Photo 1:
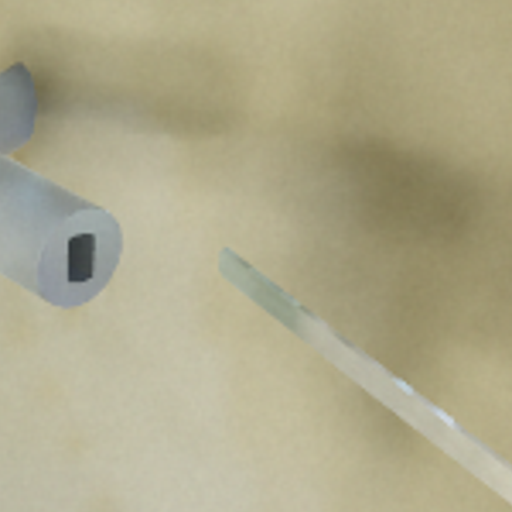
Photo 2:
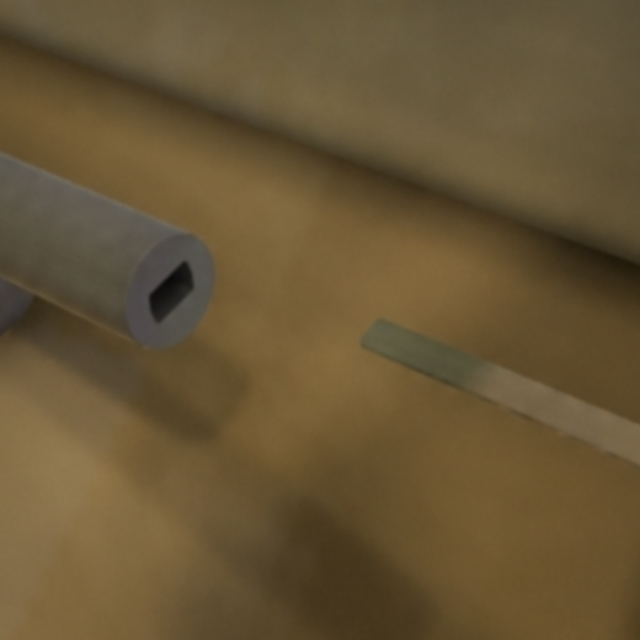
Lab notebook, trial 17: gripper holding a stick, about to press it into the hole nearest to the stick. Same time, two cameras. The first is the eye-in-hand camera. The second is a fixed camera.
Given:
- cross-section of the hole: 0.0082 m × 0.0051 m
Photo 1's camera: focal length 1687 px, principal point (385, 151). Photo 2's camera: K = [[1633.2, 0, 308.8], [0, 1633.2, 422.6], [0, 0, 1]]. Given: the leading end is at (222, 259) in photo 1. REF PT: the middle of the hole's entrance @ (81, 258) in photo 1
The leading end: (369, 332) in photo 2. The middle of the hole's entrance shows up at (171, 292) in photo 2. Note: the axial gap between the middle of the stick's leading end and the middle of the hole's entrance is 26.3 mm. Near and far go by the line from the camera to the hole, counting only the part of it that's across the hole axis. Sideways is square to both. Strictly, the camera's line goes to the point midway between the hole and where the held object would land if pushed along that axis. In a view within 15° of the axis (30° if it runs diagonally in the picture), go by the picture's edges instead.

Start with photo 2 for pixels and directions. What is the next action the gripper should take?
Tilt the stick's tail end 7 degrees away from the camera, pivoting on its leading end. Twist it 7 degrees clockwise, as seen from its tail end. Shift the stick 5.8 mm down in the image and 8.0 mm towards the camera. Then push it straight in.
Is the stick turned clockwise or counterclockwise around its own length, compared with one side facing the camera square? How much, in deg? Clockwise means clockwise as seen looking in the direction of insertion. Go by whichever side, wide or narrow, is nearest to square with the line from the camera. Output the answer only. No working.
24 degrees clockwise
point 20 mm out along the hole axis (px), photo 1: (168, 308)
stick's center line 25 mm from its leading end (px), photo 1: (334, 345)
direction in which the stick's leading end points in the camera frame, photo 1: [-0.66, -0.41, 0.63]
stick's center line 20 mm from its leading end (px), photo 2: (483, 384)
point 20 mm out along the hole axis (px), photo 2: (280, 342)
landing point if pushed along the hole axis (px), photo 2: (224, 268)
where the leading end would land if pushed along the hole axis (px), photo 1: (103, 197)
